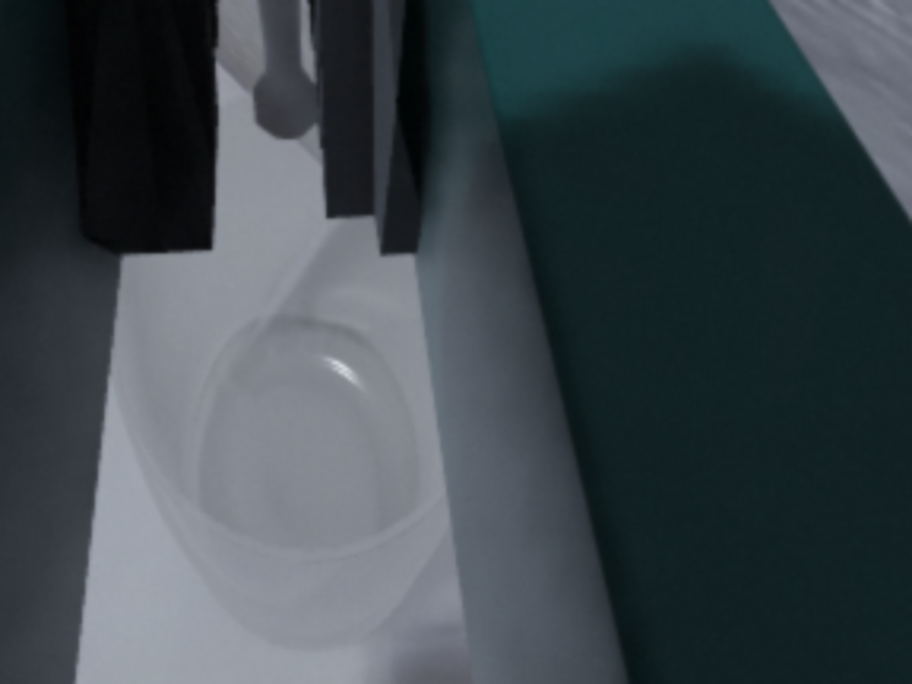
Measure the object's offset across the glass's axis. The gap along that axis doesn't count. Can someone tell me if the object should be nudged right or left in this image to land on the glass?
It should be nudged right.

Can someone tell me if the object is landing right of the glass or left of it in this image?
It's landing left of it.

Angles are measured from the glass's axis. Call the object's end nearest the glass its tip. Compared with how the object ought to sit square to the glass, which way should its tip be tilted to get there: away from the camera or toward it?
Toward it

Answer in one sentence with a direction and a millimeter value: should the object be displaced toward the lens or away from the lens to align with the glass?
It should be displaced 5.5 mm away from the lens.

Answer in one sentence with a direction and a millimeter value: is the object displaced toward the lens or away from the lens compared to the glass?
It is displaced 5.5 mm toward the lens.

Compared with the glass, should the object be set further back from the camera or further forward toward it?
Further back
